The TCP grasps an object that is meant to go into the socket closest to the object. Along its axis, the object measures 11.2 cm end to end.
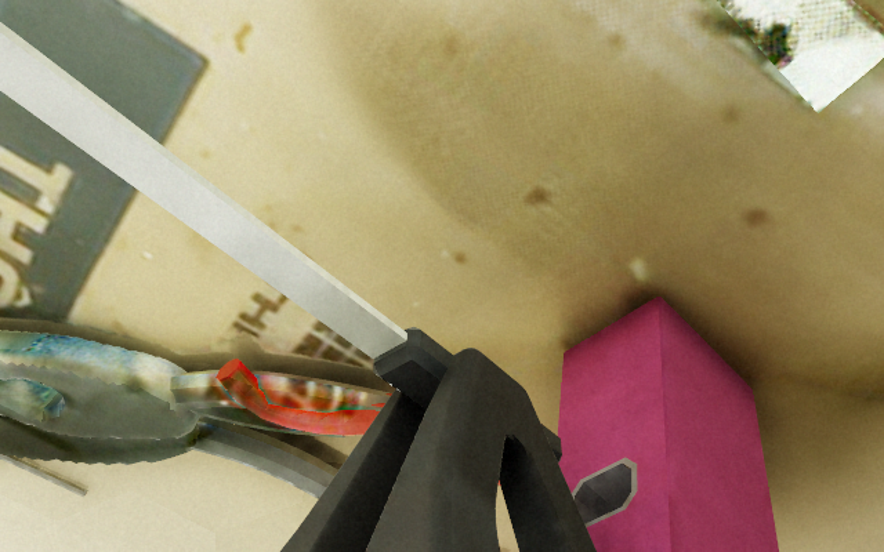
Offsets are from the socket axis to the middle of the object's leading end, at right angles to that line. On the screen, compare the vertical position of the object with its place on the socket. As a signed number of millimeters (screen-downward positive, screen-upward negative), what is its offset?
+2.1 mm
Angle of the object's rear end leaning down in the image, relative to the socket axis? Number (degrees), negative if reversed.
3
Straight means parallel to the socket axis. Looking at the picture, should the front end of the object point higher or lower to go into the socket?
lower
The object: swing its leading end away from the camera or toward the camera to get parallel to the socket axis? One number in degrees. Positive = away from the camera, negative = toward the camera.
-13
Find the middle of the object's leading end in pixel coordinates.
(543, 460)
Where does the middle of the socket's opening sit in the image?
(602, 493)
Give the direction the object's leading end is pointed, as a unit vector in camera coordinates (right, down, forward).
[0.65, 0.54, 0.54]
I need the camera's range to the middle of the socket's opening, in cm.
16.5 cm
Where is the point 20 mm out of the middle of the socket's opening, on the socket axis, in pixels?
(524, 426)
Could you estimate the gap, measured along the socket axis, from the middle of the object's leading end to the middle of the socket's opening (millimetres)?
13.3 mm
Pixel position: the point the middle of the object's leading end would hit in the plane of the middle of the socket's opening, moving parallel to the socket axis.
(595, 504)
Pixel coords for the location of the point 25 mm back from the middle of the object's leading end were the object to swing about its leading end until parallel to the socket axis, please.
(438, 370)
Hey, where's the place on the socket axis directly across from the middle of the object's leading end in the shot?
(551, 450)
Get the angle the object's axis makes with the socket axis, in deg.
13°
